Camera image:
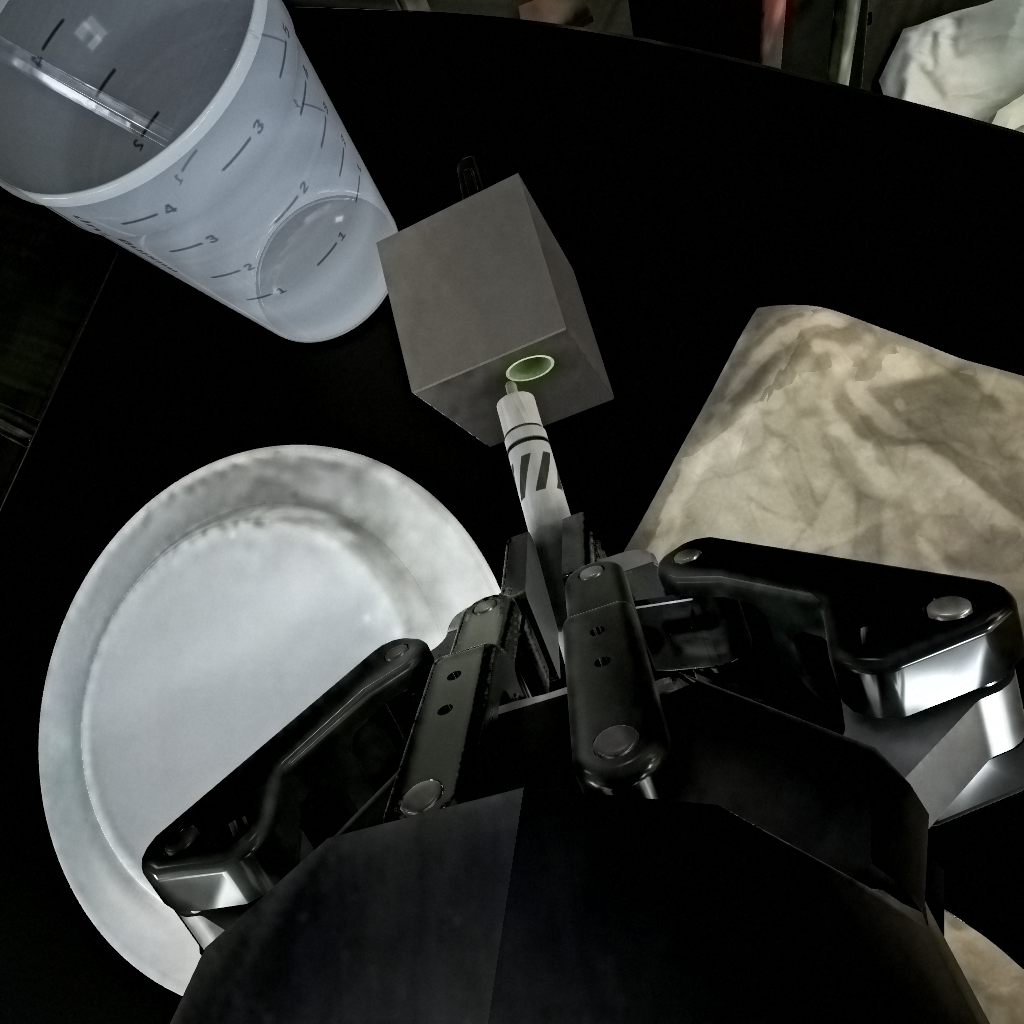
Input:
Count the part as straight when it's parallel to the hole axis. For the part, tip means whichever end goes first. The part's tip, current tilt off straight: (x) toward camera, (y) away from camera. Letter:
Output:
y
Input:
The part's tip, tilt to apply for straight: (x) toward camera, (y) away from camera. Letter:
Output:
x
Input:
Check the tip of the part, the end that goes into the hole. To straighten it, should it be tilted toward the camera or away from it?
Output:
Toward the camera
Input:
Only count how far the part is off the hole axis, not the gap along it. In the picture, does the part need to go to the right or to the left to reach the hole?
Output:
It needs to go to the right.
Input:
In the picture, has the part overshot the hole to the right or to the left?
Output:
It has overshot to the left.
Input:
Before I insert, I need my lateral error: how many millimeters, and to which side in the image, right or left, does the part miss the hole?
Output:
7 mm, left
